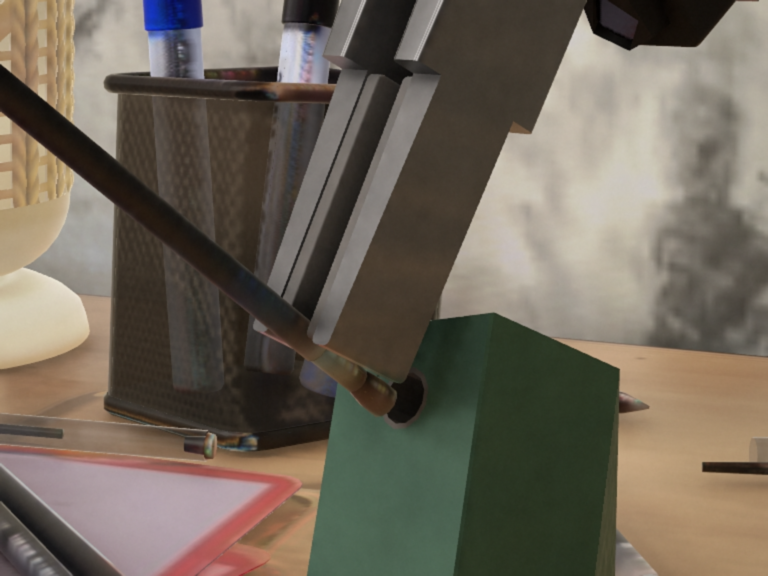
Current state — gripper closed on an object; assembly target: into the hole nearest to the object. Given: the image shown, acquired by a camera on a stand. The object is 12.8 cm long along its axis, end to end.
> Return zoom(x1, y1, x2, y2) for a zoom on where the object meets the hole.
zoom(240, 310, 460, 530)
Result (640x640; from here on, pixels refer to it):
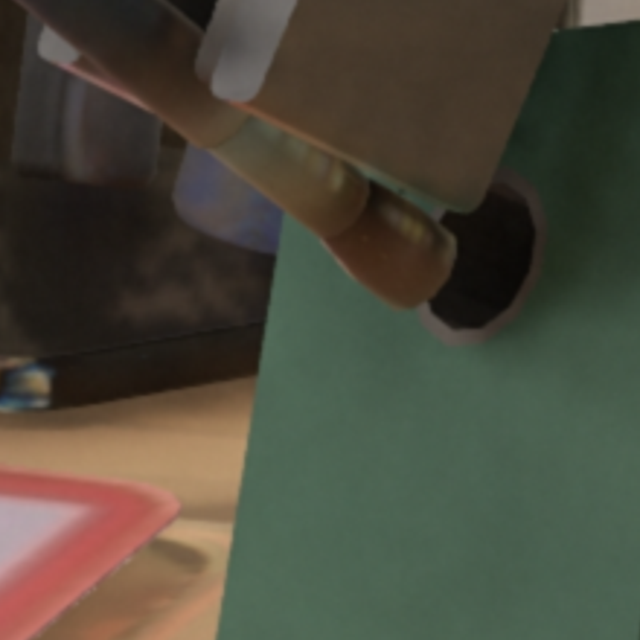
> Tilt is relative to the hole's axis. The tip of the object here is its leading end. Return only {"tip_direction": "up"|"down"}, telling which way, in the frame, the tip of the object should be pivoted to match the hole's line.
{"tip_direction": "up"}
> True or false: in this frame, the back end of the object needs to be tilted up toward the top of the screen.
False
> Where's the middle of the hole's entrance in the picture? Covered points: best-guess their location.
[478, 256]
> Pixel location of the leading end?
[418, 268]
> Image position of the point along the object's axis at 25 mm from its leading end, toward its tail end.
[156, 53]
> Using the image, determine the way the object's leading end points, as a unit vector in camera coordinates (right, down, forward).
[0.61, 0.53, 0.59]
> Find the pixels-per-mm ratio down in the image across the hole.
16.4
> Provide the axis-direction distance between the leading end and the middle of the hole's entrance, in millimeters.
4.0 mm
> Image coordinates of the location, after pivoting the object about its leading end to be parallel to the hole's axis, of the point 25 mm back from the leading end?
[118, 151]
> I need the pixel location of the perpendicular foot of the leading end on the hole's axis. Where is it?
[433, 238]
